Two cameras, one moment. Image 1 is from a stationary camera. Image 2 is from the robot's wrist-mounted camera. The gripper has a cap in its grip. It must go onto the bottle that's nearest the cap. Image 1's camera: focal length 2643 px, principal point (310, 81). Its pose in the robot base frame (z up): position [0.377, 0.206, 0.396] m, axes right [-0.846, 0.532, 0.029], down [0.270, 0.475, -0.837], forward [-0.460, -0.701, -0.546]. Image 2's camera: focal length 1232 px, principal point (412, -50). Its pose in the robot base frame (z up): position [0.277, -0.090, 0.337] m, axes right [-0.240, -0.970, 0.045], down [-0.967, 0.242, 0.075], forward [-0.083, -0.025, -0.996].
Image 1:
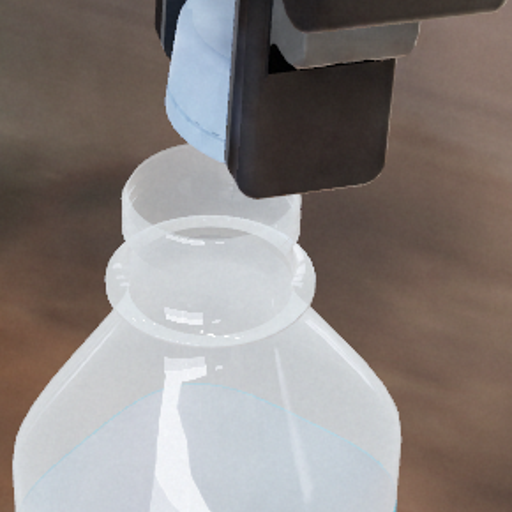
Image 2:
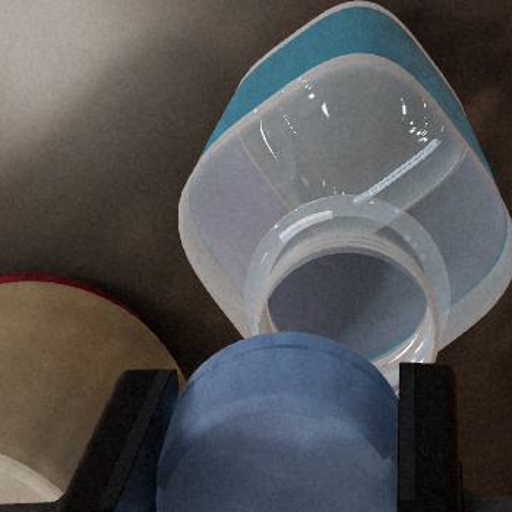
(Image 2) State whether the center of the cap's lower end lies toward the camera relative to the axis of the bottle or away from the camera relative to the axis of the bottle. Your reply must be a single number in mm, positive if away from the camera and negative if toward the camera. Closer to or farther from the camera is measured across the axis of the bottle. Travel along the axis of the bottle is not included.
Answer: 7.2
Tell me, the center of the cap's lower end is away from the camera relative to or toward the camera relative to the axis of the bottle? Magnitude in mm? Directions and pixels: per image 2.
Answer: away, 7.2 mm
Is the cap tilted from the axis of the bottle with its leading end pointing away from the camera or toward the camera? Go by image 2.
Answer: toward
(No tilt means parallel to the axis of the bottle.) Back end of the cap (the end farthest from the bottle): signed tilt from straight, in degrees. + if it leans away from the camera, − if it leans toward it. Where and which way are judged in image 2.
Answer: 6°
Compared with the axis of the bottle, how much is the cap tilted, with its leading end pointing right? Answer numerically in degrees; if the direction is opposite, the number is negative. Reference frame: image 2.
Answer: 1
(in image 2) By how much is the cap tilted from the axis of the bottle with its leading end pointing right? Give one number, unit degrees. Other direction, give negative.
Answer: 1
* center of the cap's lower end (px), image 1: (270, 116)
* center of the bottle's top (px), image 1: (211, 192)
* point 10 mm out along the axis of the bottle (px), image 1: (212, 137)
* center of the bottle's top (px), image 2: (346, 337)
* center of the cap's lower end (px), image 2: (288, 440)
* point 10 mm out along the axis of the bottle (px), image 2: (345, 365)
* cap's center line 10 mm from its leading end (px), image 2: (281, 487)
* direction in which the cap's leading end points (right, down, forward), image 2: [-0.02, -0.19, 0.98]
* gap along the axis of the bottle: 17.4 mm
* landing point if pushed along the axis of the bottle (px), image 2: (295, 383)
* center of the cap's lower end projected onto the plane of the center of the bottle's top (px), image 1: (268, 213)
